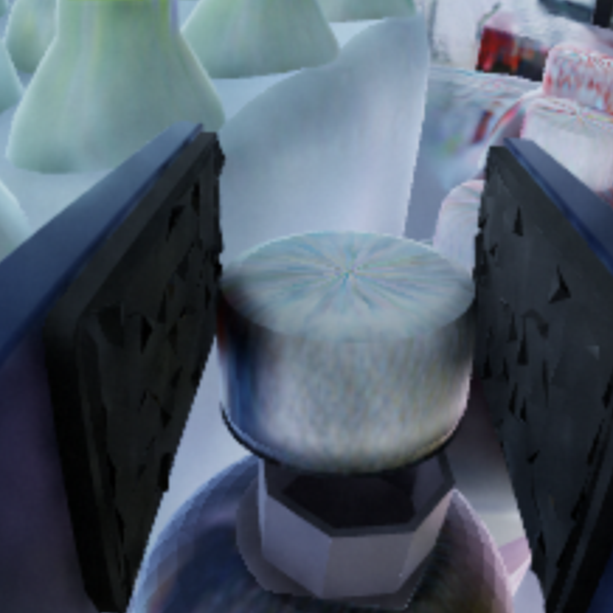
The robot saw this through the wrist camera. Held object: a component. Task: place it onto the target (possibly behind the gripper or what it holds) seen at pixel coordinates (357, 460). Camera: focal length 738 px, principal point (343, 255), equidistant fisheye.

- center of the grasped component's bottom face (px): (342, 399)
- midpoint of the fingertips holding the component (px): (348, 235)
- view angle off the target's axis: 42°
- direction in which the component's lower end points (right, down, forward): [-0.03, 0.91, 0.40]
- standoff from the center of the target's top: 6.4 mm
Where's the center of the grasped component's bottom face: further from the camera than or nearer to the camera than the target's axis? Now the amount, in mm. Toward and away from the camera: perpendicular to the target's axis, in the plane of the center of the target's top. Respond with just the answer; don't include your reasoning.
further, 4.4 mm
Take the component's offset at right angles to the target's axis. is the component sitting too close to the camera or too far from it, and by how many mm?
too far from the camera, 4.4 mm
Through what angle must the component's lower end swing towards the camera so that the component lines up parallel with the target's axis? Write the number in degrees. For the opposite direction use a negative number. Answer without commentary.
-8
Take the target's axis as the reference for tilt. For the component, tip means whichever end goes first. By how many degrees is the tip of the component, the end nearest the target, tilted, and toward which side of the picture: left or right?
6° to the right
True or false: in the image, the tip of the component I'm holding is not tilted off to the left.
True
